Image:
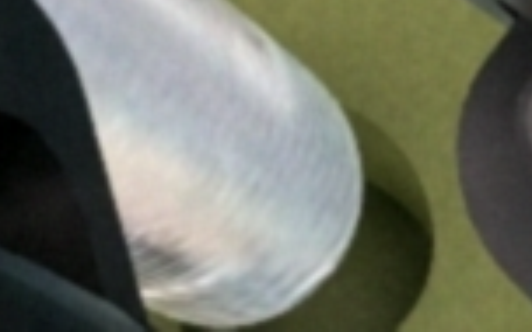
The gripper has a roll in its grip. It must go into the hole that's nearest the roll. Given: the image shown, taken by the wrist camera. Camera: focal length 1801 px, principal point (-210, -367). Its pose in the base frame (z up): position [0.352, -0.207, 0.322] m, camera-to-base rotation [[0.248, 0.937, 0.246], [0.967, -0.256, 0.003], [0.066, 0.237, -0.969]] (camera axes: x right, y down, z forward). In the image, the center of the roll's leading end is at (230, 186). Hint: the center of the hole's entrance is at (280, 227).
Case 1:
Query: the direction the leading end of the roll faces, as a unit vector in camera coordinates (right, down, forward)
[0.57, 0.45, 0.69]
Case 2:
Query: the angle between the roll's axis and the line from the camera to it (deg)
26 deg
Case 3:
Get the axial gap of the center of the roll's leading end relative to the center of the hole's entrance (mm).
13.5 mm
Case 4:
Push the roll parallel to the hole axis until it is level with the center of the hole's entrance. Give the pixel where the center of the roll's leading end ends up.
(247, 224)
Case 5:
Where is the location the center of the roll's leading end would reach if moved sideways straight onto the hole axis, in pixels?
(265, 189)
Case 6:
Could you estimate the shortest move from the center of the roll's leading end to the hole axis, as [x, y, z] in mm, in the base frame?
[0.4, 3.8, 1.9]
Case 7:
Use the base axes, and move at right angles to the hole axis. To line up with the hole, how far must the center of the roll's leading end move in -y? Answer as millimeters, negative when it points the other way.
-3.8
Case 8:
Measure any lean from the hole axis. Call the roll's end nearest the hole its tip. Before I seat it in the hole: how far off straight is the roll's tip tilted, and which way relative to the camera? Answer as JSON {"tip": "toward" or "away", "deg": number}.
{"tip": "away", "deg": 2}
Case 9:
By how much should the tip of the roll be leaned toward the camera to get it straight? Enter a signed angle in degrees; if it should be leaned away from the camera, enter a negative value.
2°
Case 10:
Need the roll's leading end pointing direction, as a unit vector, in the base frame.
[0.73, 0.43, -0.52]
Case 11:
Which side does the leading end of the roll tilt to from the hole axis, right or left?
Right
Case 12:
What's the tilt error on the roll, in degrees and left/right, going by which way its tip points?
15° right
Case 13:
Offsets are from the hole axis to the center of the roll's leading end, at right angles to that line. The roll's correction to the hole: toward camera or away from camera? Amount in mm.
Toward camera, 2.0 mm.
